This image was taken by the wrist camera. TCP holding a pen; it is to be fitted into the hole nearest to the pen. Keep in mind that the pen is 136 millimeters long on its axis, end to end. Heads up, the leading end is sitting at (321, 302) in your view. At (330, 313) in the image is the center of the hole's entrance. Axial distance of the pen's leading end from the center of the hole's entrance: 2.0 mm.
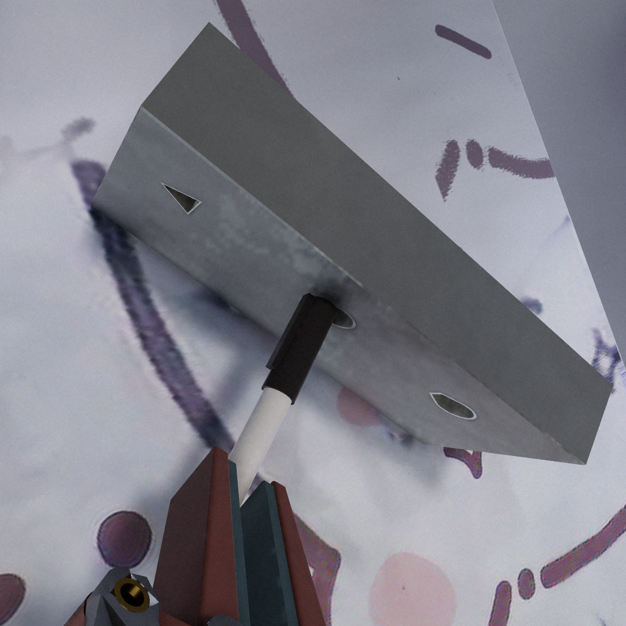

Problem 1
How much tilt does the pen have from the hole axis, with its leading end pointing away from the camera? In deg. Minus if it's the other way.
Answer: 5

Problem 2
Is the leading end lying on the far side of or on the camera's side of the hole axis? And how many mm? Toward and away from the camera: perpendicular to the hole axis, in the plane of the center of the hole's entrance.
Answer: 9.5 mm to the camera's side

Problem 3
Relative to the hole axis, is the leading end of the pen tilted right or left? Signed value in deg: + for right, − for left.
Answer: -3

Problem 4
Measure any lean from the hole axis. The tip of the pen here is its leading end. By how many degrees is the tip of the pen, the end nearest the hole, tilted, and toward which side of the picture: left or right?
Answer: 3° to the left

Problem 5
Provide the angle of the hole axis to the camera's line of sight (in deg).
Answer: 69

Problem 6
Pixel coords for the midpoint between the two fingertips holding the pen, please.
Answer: (228, 501)

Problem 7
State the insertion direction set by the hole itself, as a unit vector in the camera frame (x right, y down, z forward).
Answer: [0.47, -0.81, 0.35]

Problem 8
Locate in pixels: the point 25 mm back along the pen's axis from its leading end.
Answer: (288, 368)

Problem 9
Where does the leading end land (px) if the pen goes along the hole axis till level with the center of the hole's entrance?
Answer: (324, 297)

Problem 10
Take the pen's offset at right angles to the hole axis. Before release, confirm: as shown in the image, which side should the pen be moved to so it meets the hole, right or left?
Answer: Right

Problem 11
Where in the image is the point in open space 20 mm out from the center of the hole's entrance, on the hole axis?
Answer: (302, 363)

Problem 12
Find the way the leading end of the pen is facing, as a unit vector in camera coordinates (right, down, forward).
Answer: [0.41, -0.81, 0.43]
